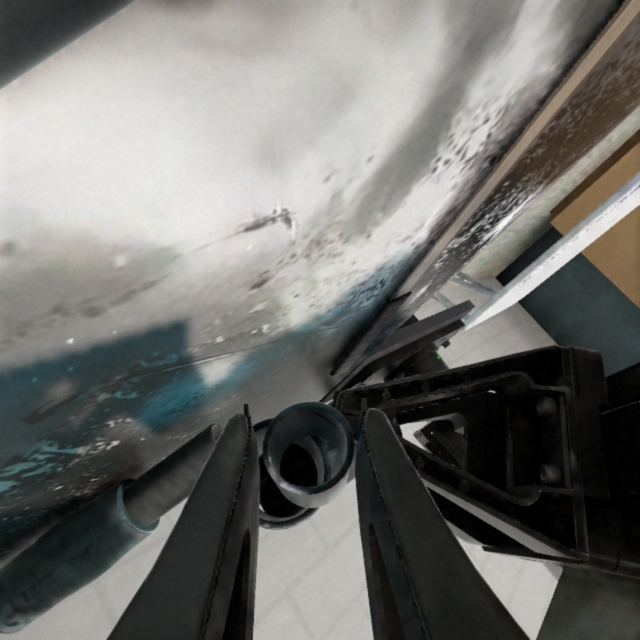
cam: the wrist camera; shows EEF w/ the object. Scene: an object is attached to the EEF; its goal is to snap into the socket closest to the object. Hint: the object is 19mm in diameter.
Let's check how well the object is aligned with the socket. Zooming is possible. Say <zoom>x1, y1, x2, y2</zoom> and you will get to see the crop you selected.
<zoom>160, 390, 410, 640</zoom>
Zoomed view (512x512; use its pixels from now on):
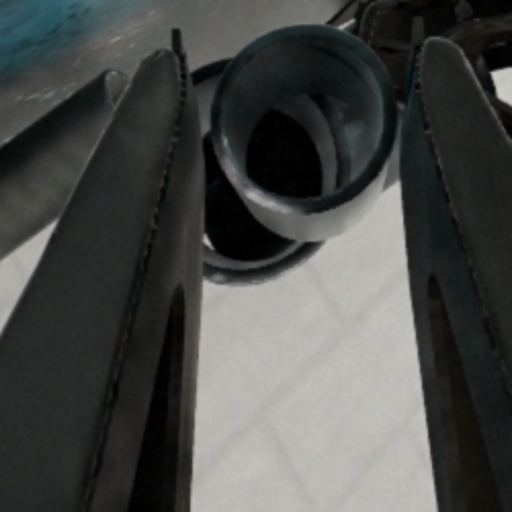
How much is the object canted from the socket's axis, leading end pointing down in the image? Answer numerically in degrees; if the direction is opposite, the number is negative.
+6
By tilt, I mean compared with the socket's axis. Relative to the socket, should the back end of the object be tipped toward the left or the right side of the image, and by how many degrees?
Toward the right side, 5 degrees
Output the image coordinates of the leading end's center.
(310, 159)
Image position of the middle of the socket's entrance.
(243, 164)
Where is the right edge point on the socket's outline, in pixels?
(338, 165)
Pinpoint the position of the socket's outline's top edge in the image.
(247, 68)
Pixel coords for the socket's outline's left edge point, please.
(147, 164)
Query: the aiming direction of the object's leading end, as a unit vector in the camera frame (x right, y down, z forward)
[0.01, 0.51, 0.86]
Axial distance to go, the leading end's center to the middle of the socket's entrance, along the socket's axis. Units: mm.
Hard to tell from nearly end-on: about 0 to 10 mm. A side view would help.
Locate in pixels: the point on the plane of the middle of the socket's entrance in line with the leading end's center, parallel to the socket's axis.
(309, 161)
